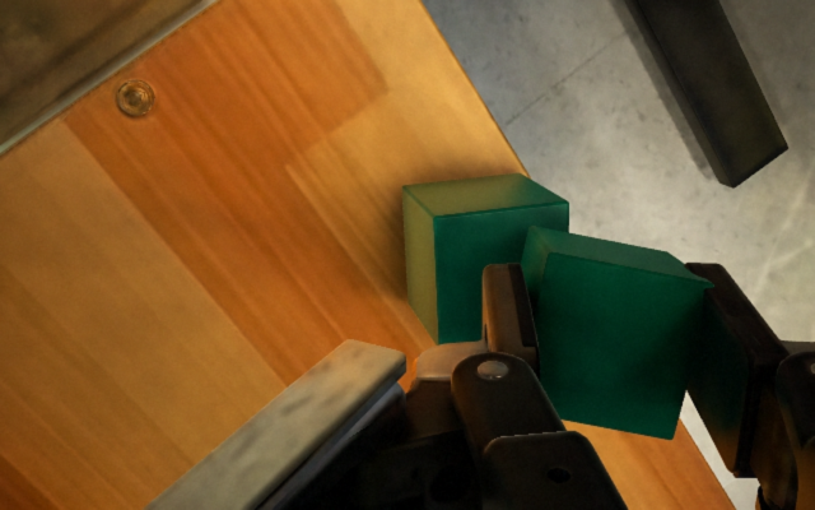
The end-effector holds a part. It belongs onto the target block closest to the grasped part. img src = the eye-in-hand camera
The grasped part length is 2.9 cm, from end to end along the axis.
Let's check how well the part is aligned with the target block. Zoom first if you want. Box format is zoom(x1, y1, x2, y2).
zoom(335, 30, 815, 510)
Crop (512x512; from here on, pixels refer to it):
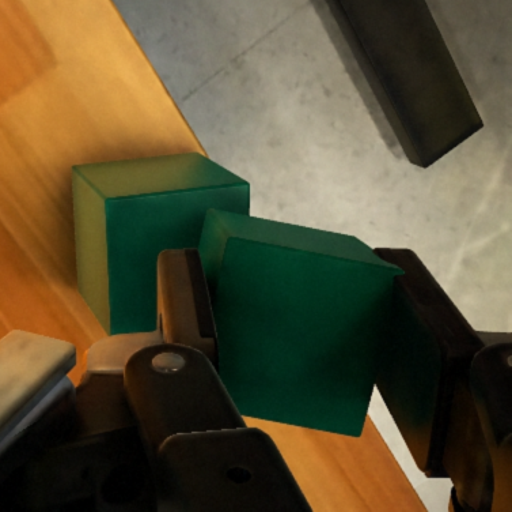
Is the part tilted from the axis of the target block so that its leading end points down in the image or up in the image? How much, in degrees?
Down, 6.6°
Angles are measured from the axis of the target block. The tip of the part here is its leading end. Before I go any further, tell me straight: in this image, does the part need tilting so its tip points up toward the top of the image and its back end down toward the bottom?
Yes
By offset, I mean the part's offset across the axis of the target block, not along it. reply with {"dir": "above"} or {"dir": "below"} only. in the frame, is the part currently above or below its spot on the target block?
{"dir": "below"}
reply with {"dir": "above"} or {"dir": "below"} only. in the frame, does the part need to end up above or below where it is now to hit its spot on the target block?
{"dir": "above"}
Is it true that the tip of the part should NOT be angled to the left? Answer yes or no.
no
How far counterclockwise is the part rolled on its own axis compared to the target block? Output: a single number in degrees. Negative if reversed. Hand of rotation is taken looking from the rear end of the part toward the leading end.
-14.6
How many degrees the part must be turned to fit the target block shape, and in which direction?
14.6° counterclockwise
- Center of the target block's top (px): (180, 263)
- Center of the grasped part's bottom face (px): (264, 294)
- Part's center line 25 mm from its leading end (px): (291, 332)
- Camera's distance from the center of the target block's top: 18.4 cm
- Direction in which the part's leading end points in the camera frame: [0.02, -0.19, 0.98]
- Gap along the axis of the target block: 8 mm
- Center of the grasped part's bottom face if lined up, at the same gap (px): (194, 276)
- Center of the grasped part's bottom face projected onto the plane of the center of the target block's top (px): (248, 281)
